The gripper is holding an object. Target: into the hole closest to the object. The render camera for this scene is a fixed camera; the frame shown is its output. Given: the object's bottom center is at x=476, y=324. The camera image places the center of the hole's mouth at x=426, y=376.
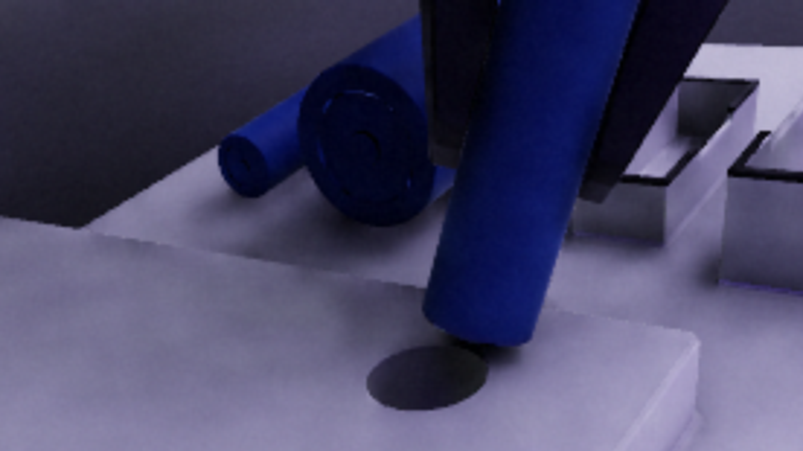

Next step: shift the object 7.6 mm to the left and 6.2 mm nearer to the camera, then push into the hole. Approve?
No. Swing the object's top 20 deg to the left and 9 deg nearer to the camera, pivoting on its bottom. Then make that move, and slide it straight in.
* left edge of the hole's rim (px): x=366, y=382
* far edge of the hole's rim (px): x=424, y=345
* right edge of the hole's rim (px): x=487, y=369
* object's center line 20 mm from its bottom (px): x=516, y=182
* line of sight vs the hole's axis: 58 deg
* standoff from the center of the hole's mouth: 3.7 mm
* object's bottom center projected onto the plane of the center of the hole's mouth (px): x=478, y=347
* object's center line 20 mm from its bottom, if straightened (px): x=465, y=187
